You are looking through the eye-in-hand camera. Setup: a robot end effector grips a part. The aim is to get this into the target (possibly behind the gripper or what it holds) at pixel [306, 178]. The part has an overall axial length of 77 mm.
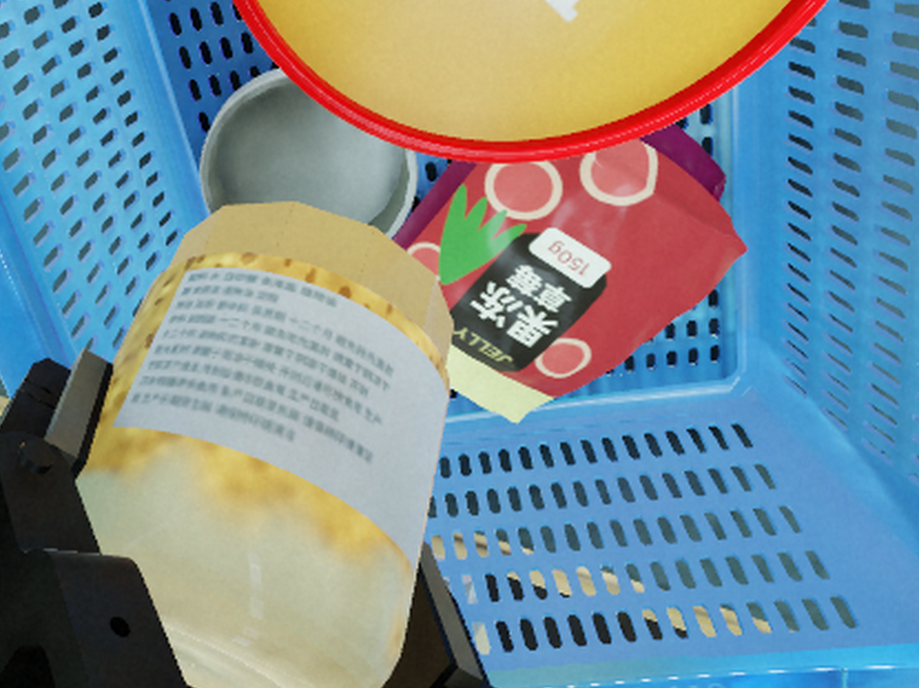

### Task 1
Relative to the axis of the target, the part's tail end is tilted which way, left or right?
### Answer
Left

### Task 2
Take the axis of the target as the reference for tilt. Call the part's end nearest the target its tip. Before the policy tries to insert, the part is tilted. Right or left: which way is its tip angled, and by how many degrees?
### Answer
Right, 13.5 degrees

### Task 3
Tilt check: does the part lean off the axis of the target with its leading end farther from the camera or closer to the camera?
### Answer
Closer

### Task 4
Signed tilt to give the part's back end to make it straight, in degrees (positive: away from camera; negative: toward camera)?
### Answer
-23.6°

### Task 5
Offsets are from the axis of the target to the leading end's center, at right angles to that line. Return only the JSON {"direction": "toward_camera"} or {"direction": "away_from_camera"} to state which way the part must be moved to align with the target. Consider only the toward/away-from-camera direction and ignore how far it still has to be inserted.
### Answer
{"direction": "away_from_camera"}

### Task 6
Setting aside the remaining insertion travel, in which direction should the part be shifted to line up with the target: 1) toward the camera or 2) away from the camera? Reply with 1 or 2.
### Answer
2
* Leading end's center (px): (309, 298)
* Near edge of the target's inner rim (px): (311, 81)
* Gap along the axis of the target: 82.4 mm
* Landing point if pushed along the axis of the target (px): (314, 165)
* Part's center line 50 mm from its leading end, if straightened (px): (304, 451)
